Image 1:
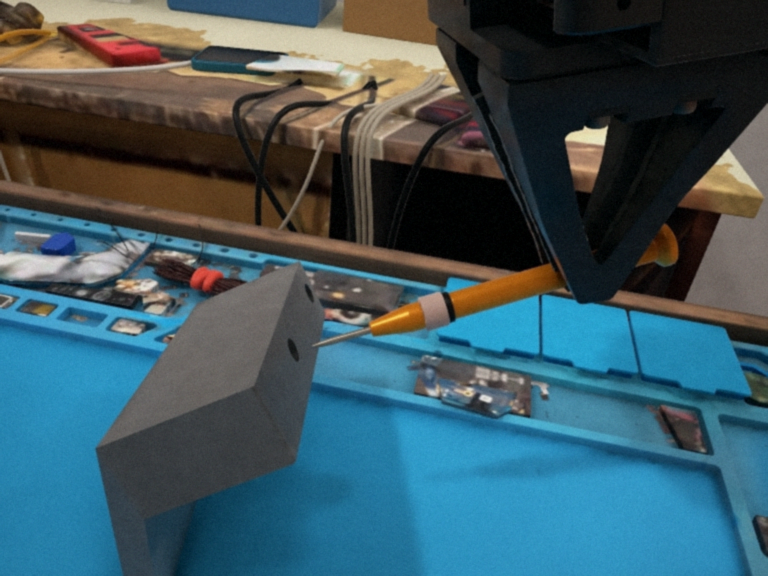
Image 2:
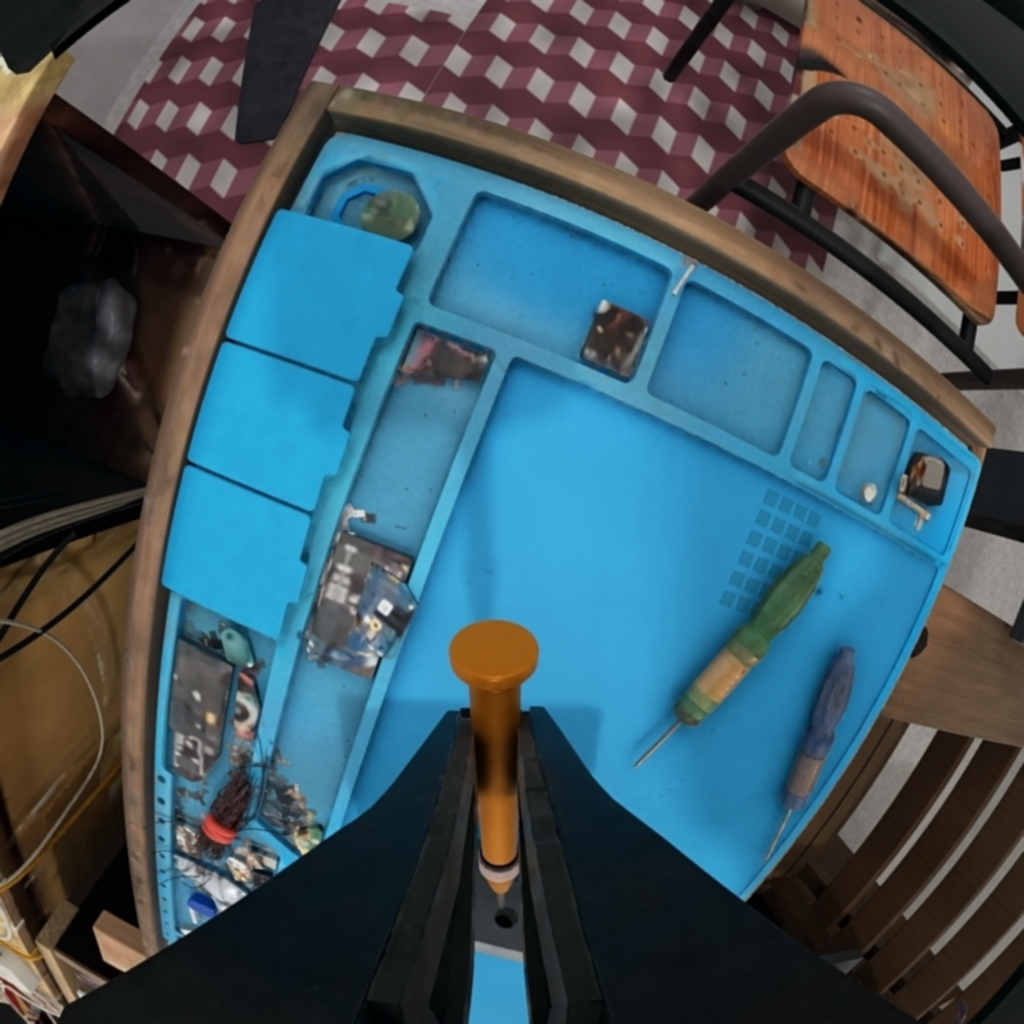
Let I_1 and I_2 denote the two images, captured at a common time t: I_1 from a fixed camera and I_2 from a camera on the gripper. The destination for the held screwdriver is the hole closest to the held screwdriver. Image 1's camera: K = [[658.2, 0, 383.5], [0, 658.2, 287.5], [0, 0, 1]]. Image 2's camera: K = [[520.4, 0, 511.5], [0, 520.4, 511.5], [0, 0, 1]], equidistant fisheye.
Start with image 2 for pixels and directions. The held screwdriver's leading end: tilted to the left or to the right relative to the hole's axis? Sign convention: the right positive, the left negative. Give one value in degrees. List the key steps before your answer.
Leading end at [501, 907]
50 mm back along its center line: [499, 838]
If it were straight, that would be at [518, 874]
The difference has a component of 19.6 px to the left
At about 4.5 px/mm, that's 19.6 / 4.5 = 4.4 mm
Its back end leans asin(4.4 / 50) = 5° that way, so its leading end points to the right
So: 5
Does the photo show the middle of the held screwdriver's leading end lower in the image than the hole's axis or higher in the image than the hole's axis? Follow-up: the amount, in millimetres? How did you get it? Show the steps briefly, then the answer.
Leading end at [501, 907], hole at [506, 917]
Gap along the axis ≈ 4.7 mm
Pushed straight in, it lands at [500, 909]
Its miss has a component of 8.1 px toward the top of the picture
Scale that way ≈ 2.92 px/mm
Offset = 8.1 / 2.92 = 2.8 mm
So: higher, 2.8 mm
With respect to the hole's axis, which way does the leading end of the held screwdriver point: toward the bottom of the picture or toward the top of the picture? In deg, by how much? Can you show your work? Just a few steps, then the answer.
Leading end at [501, 907]
50 mm back along its center line: [499, 838]
If it were straight, that would be at [518, 874]
The difference has a component of 36.1 px toward the top of the picture
At about 4.05 px/mm, that's 36.1 / 4.05 = 8.9 mm
Its back end leans asin(8.9 / 50) = 10° that way, so its leading end points toward the bottom of the picture
So: down, 10°
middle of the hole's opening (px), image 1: [293, 350]
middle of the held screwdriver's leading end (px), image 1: [312, 346]
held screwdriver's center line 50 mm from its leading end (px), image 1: [473, 299]
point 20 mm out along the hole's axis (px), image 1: [356, 325]
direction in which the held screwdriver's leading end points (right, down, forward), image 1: [-0.96, 0.28, -0.04]
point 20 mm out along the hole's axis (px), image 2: [512, 908]
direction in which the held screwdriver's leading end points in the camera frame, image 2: [0.00, 0.89, 0.46]
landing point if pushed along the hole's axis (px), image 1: [297, 352]
